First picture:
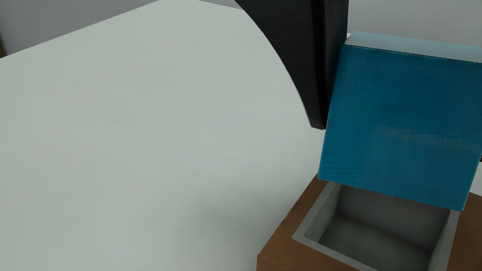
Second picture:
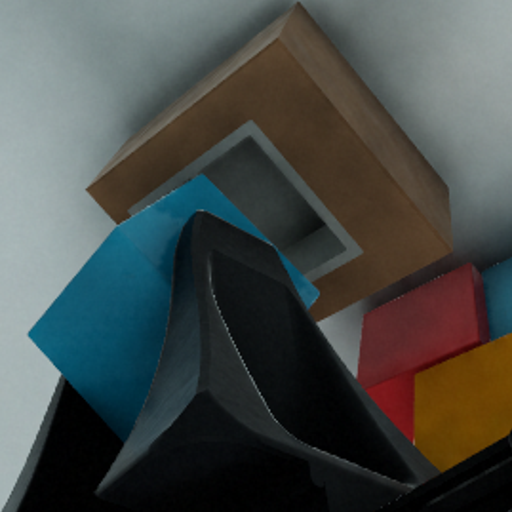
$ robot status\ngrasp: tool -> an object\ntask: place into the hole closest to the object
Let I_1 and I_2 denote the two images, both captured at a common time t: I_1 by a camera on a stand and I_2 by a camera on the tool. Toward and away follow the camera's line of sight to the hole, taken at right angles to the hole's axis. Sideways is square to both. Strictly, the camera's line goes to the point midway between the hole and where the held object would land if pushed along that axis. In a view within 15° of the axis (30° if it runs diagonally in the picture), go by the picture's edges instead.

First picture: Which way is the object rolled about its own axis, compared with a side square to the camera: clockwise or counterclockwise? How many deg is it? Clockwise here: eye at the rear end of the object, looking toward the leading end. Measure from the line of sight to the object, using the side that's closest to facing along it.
Counterclockwise, 5°
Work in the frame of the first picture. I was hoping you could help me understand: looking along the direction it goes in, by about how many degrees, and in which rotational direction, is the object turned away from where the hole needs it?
12° counterclockwise
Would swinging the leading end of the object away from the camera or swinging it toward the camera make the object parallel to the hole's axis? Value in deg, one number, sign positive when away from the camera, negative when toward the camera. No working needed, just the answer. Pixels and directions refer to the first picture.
14
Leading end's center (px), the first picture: x=386, y=168
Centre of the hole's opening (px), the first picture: x=379, y=222
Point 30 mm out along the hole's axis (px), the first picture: x=400, y=154
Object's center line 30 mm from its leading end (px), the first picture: x=409, y=77
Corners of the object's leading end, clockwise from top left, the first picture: x=333, y=136, x=445, y=159, x=462, y=213, x=316, y=179
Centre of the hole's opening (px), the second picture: x=240, y=230
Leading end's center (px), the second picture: x=212, y=279
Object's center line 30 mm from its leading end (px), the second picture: x=153, y=333
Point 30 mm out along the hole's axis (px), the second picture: x=215, y=292
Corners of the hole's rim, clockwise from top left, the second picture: x=140, y=213, x=249, y=134, x=348, y=249, x=233, y=315
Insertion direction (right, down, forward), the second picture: [0.29, -0.46, 0.84]
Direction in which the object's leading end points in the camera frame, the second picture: [0.48, -0.30, 0.83]
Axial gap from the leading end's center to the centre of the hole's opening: 23 mm
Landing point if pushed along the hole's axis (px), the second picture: x=231, y=234
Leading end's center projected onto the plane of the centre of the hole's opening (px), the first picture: x=372, y=218
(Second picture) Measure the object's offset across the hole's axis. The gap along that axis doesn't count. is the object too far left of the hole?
yes
